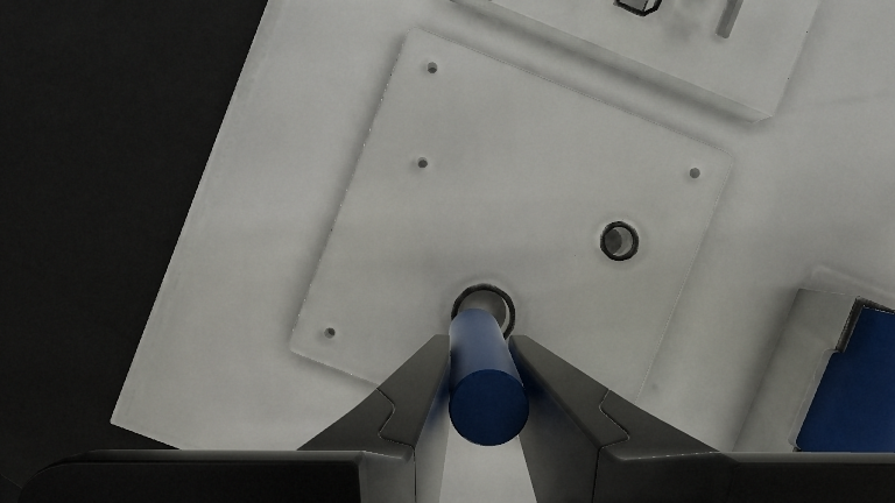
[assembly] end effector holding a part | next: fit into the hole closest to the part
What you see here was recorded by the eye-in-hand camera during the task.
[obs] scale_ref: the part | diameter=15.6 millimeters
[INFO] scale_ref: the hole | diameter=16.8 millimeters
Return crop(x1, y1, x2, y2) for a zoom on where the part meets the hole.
crop(420, 260, 620, 460)
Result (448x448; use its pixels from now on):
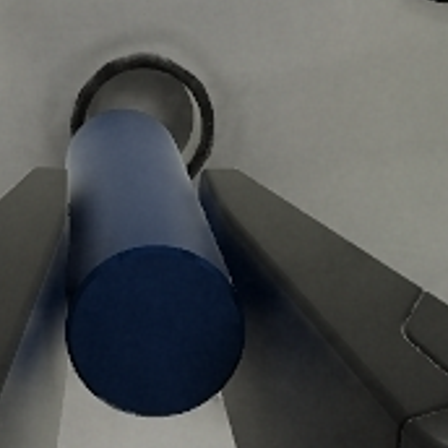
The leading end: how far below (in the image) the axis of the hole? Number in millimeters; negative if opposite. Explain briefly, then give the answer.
Leading end at x=122, y=163, hole at x=143, y=127
Gap along the axis ≈ 4.9 mm
Pushed straight in, it lands at x=119, y=155
Its miss has a component of 28.0 px toward the bottom of the picture
Scale that way ≈ 6.95 px/mm
Offset = 28.0 / 6.95 = 4.0 mm
So: +4.0
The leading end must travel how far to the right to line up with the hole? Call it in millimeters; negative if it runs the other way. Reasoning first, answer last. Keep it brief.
Leading end at x=122, y=163, hole at x=143, y=127
Gap along the axis ≈ 4.9 mm
Pushed straight in, it lands at x=119, y=155
Its miss has a component of 23.6 px to the left
Scale that way ≈ 6.98 px/mm
Offset = 23.6 / 6.98 = 3.4 mm
So: +3.4
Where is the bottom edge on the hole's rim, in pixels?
x=143, y=186
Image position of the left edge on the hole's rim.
x=83, y=127
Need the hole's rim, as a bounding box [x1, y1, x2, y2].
[84, 68, 202, 186]
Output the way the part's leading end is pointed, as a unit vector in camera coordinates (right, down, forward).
[0.01, -0.11, 0.99]
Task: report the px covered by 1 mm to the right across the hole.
7.0
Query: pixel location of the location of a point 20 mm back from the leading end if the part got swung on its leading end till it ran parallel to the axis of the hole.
x=136, y=201
